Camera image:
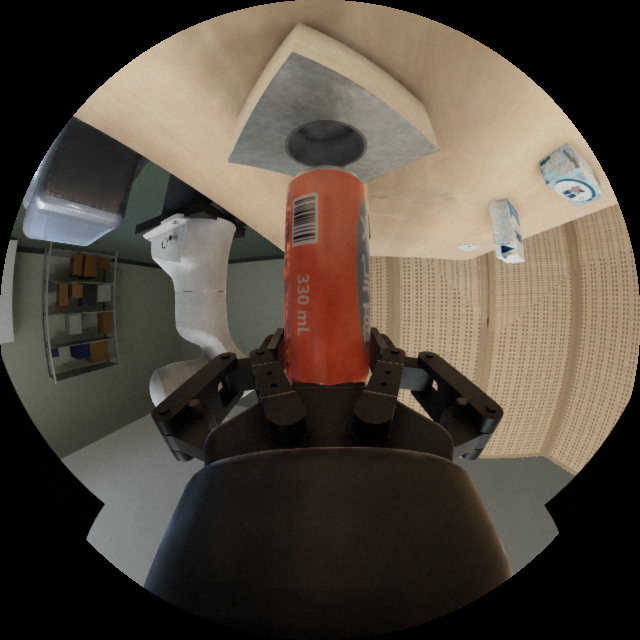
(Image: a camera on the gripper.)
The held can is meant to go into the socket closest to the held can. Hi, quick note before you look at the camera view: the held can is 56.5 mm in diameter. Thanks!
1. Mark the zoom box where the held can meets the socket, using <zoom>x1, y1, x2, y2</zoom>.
<zoom>120, 60, 470, 410</zoom>
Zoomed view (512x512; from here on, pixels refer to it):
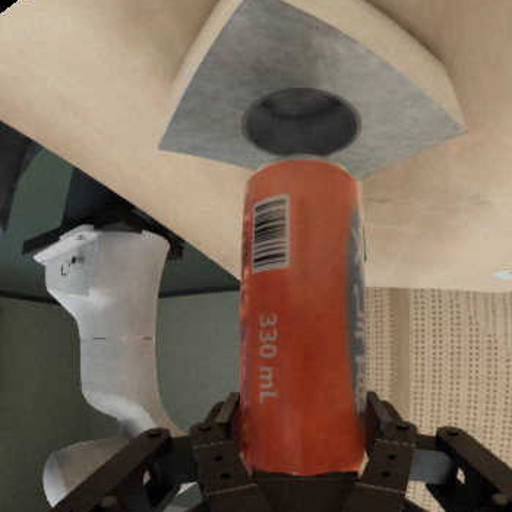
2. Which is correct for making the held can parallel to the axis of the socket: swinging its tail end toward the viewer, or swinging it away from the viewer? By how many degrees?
Away, 1°
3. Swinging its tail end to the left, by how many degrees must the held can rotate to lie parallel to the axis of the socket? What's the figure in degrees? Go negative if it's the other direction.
0
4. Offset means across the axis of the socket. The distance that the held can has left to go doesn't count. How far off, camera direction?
3.9 mm too far from the camera.
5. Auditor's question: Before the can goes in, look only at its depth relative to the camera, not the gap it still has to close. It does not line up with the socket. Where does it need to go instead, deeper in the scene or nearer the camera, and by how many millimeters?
Nearer the camera, 3.9 mm
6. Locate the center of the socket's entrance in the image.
(301, 128)
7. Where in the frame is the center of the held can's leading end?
(301, 180)
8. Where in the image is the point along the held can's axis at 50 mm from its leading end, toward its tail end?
(302, 272)
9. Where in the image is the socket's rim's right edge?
(356, 129)
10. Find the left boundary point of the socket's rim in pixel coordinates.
(246, 131)
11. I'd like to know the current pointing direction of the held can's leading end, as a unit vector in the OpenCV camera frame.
[0.00, -1.00, -0.05]
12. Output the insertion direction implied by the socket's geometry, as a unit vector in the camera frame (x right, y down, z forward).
[-0.01, -1.00, -0.07]
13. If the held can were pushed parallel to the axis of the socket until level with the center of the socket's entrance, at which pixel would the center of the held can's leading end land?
(300, 132)
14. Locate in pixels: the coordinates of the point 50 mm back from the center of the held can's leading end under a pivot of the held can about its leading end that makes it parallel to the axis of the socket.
(303, 272)
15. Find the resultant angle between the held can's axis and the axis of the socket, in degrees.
1°
